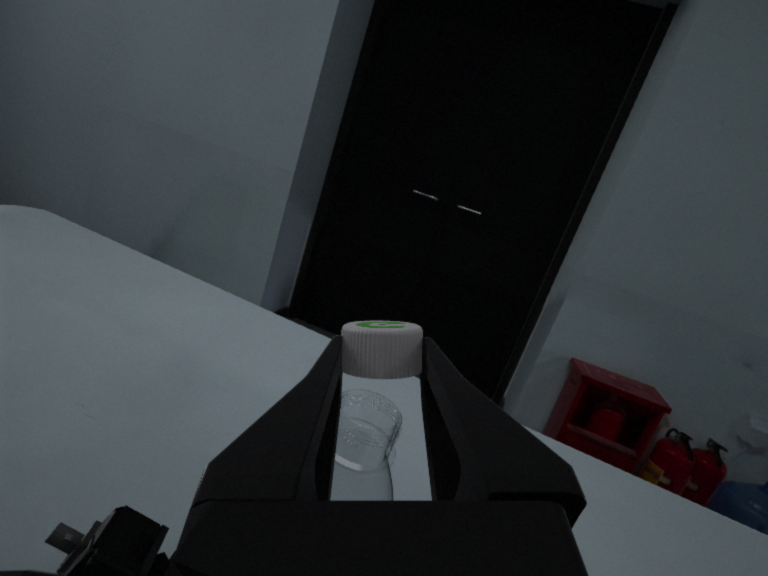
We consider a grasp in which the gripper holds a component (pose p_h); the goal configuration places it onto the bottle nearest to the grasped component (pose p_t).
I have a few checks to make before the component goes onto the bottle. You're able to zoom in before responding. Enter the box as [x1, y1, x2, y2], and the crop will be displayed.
[290, 300, 460, 470]
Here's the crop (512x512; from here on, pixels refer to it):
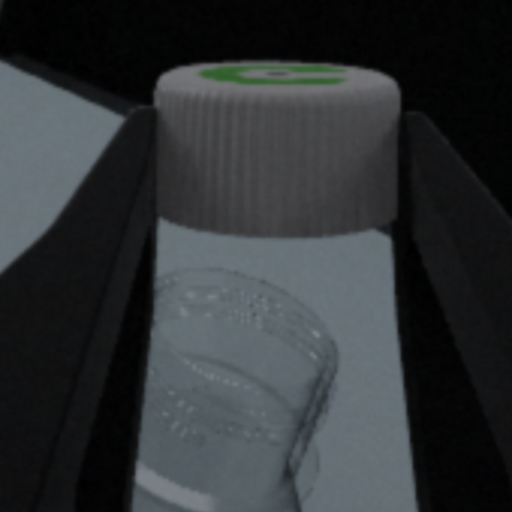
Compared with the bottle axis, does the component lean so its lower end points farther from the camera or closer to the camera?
Closer
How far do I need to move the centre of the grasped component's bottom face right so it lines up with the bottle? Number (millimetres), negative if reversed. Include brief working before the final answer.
Lower end at (275, 206), bottle at (241, 325)
Gap along the axis ≈ 17.6 mm
Pushed straight on, it lands at (234, 323)
Its miss has a component of 7.4 px left
Scale that way ≈ 7.62 px/mm
Offset = 7.4 / 7.62 = 1.0 mm
=> 1.0
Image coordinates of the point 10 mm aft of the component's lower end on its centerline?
(277, 129)
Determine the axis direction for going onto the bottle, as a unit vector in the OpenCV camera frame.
[-0.31, 0.92, 0.25]
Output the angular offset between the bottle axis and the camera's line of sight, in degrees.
59
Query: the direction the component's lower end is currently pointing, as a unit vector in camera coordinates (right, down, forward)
[-0.02, 1.00, 0.03]
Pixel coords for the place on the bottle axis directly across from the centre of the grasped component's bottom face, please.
(282, 209)
